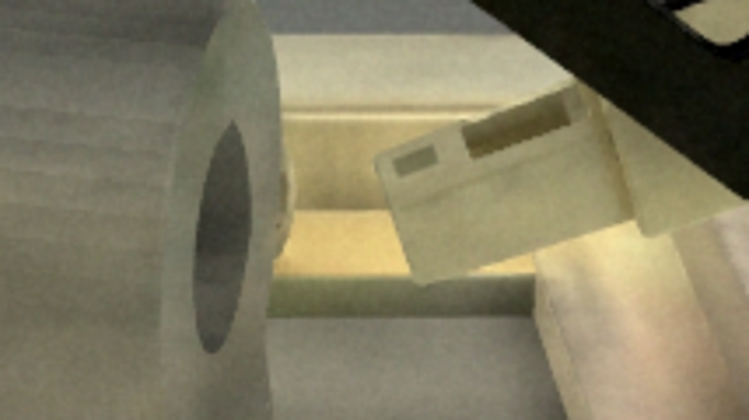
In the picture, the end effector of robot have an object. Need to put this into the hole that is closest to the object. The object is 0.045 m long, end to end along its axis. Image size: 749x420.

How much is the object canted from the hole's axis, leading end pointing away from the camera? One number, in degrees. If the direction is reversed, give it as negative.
-11
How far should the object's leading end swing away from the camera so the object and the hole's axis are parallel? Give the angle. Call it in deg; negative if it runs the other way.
+11
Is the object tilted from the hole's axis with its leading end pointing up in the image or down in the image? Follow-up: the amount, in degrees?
Down, 25°
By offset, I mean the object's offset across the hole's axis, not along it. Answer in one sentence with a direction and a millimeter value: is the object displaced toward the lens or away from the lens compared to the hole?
It is displaced 12 mm away from the lens.
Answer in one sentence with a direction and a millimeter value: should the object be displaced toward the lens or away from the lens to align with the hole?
It should be displaced 12 mm toward the lens.
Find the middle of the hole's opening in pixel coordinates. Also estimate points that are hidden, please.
(223, 237)
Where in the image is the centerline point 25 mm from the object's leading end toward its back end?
(634, 137)
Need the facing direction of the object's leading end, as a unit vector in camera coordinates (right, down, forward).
[-0.94, 0.33, 0.00]
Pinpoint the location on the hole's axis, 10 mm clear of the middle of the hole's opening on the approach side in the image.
(324, 248)
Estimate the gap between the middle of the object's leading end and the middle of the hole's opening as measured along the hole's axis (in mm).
14 mm
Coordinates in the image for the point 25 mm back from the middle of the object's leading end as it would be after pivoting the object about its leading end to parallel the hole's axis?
(644, 248)
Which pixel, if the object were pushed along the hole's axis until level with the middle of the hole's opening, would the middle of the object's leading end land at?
(254, 207)
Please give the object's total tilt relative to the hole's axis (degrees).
28°
